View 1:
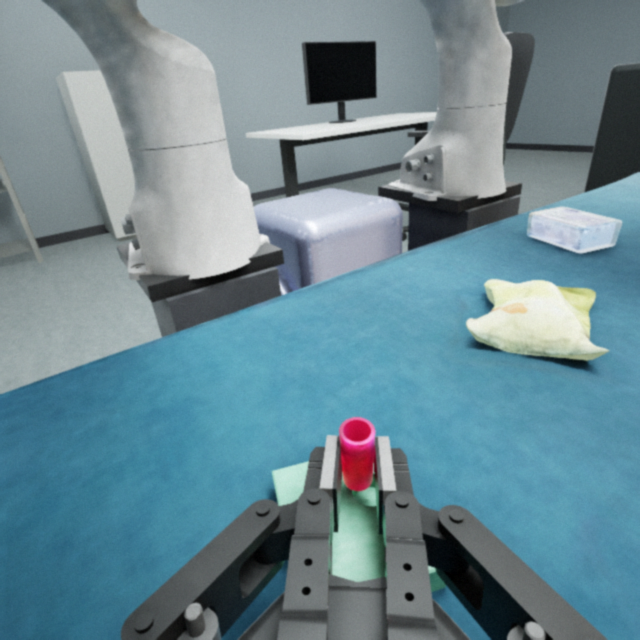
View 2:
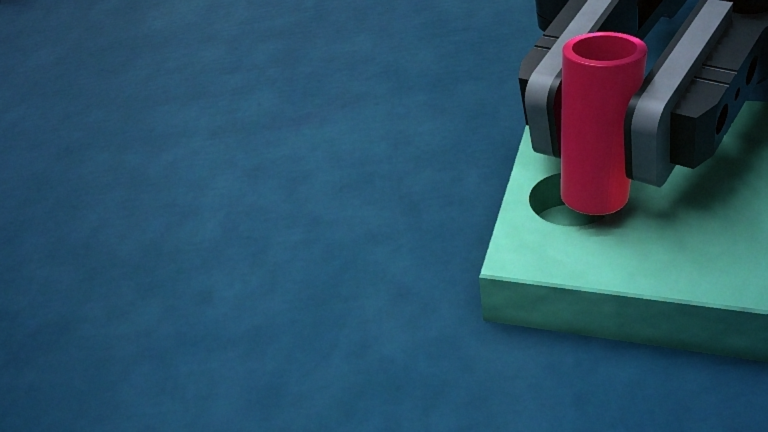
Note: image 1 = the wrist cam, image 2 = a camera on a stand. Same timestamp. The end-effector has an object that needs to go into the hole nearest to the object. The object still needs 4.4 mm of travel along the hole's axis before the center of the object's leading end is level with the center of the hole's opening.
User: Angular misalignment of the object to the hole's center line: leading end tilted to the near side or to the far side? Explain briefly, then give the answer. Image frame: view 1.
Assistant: Leading end at (357, 478)
30 mm back along its center line: (357, 438)
If it were straight, that would be at (355, 433)
The difference has a component of 5.2 px to the near side
At about 1.59 px/mm, that's 5.2 / 1.59 = 3.3 mm
Its top leans asin(3.3 / 30) = 6° that way, so its leading end points to the far side
So: Far side

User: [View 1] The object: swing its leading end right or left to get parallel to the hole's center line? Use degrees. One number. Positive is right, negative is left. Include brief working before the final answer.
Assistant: Leading end at (357, 478)
30 mm back along its center line: (357, 438)
If it were straight, that would be at (355, 433)
The difference has a component of 1.7 px right
At about 2.2 px/mm, that's 1.7 / 2.2 = 0.8 mm
Its top leans asin(0.8 / 30) = 2° that way, so its leading end points left
So: 2

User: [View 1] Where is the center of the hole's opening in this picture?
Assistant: (371, 489)

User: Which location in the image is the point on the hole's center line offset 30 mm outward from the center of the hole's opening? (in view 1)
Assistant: (370, 444)

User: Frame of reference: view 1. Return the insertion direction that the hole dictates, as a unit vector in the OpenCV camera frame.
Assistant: [0.08, 0.88, 0.47]

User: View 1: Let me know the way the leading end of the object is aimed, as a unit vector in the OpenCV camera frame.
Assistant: [0.06, 0.82, 0.57]

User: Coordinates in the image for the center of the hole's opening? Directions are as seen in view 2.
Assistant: (571, 198)

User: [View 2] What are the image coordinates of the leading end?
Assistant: (594, 198)

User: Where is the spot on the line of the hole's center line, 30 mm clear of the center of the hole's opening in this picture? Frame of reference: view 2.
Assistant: (573, 87)

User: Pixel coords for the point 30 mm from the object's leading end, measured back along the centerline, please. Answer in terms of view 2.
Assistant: (602, 73)

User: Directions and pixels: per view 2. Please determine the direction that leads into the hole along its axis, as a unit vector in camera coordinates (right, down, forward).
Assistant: [0.14, 0.74, 0.65]

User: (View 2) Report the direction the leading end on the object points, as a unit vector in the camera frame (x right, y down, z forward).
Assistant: [0.10, 0.81, 0.57]

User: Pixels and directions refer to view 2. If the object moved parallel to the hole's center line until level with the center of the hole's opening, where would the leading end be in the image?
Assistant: (593, 212)

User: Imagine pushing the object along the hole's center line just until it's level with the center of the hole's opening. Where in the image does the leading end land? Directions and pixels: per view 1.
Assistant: (358, 485)

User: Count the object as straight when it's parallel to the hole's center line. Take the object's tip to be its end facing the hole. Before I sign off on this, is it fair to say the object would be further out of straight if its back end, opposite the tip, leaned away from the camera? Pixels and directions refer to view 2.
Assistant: Yes

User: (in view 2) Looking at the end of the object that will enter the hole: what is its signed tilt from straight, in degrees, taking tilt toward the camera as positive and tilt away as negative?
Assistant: 6°

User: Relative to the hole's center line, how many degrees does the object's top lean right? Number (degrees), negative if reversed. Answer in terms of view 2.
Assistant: 1
